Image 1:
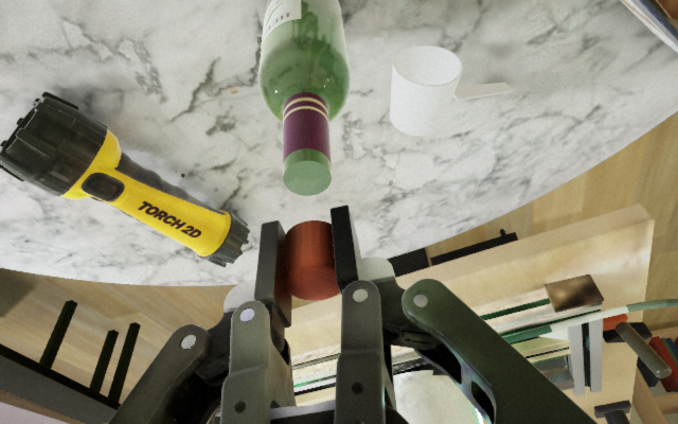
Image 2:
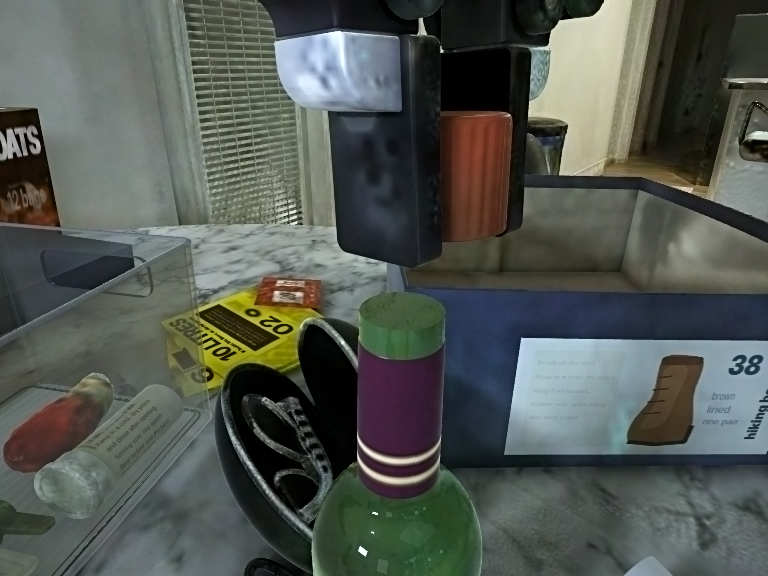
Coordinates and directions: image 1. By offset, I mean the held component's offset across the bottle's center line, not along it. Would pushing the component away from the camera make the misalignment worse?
Yes

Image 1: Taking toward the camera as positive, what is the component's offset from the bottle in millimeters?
-12 mm

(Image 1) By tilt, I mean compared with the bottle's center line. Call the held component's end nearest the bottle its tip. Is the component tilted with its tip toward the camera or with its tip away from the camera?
It's tilted 3° with its tip away from the camera.

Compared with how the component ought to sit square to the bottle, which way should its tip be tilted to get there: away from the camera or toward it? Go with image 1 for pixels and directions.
Toward it

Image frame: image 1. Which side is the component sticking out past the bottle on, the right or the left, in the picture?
right

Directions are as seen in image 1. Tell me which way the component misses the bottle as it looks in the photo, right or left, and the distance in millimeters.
Right, 2 millimeters

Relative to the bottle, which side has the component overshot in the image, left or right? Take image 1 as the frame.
Right
